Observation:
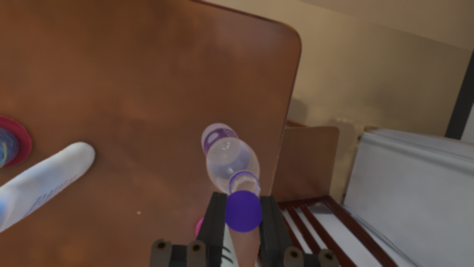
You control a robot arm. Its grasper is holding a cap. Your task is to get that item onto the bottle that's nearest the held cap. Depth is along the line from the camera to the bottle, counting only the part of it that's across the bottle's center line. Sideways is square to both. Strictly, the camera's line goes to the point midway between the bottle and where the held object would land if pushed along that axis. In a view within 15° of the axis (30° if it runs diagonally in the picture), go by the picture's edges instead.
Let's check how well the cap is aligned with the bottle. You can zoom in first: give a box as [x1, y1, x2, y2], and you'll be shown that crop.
[210, 150, 310, 250]
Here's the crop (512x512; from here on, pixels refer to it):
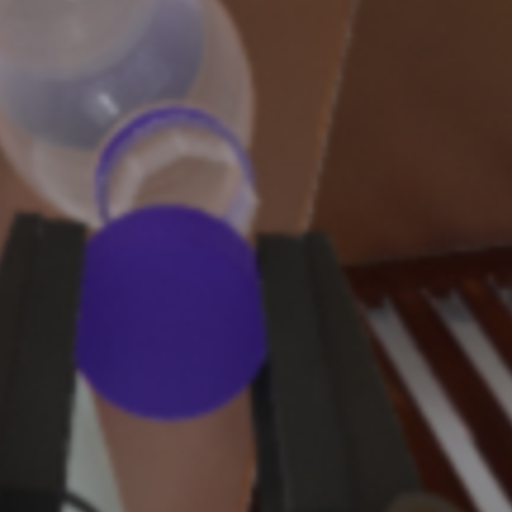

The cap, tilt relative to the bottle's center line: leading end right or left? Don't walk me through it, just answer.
right

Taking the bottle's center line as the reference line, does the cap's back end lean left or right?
left

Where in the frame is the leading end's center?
(167, 293)

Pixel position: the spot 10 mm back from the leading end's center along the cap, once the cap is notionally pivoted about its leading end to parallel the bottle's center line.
(182, 327)

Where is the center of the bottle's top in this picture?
(189, 214)

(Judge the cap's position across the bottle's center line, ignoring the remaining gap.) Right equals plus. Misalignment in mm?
-9.6 mm

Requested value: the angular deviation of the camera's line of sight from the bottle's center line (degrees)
31.2 deg

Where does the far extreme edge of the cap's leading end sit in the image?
(205, 373)

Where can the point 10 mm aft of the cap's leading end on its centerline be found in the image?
(168, 328)

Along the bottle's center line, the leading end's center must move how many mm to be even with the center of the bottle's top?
21.5 mm

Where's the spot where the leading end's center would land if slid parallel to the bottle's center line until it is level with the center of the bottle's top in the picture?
(139, 231)

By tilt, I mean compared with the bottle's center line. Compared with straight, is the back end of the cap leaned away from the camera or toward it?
Toward the camera
